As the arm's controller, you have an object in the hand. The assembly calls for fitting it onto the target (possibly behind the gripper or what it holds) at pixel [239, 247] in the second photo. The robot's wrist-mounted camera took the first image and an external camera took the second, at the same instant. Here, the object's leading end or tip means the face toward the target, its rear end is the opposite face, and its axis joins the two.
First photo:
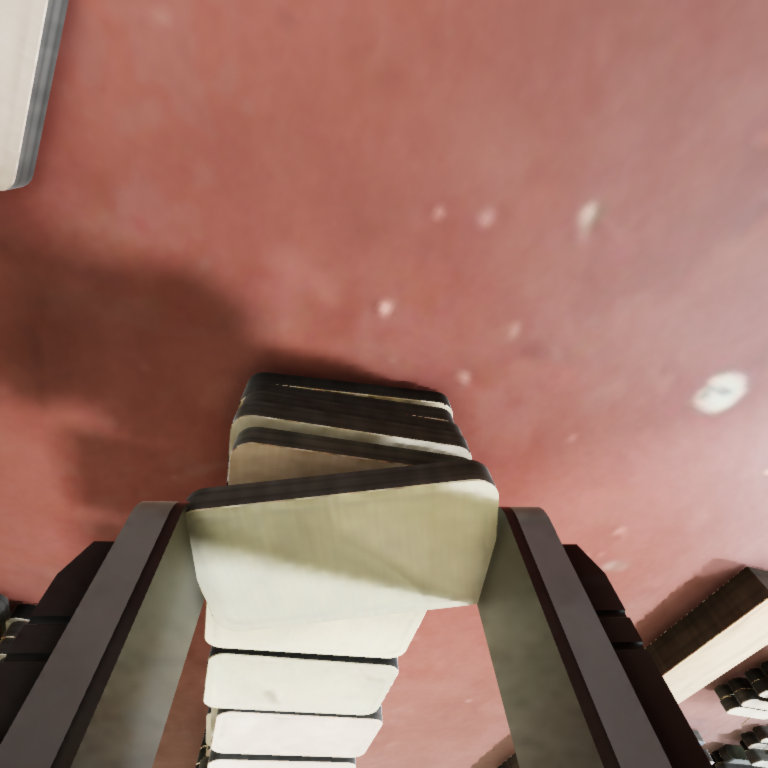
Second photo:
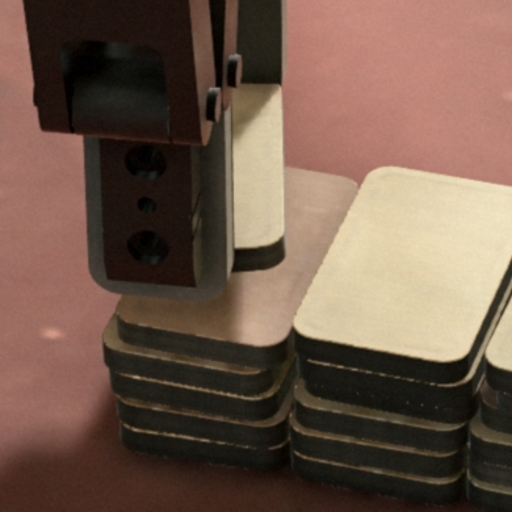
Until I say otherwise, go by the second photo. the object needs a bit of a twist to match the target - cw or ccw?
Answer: cw
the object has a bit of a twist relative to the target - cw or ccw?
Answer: ccw
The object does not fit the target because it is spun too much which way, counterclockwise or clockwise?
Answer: counterclockwise
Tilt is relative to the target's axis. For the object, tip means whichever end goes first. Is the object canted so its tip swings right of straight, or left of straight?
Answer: Right
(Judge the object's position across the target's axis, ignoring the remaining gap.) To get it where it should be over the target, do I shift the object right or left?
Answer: right
